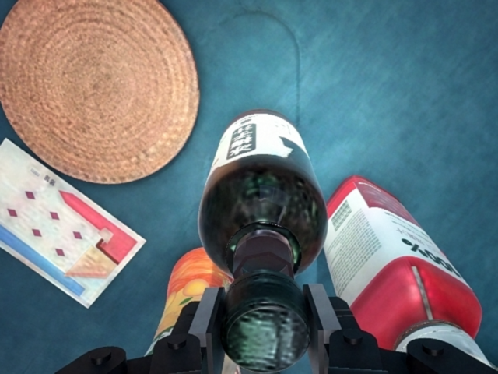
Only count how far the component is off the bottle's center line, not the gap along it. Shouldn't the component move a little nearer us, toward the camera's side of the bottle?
Yes
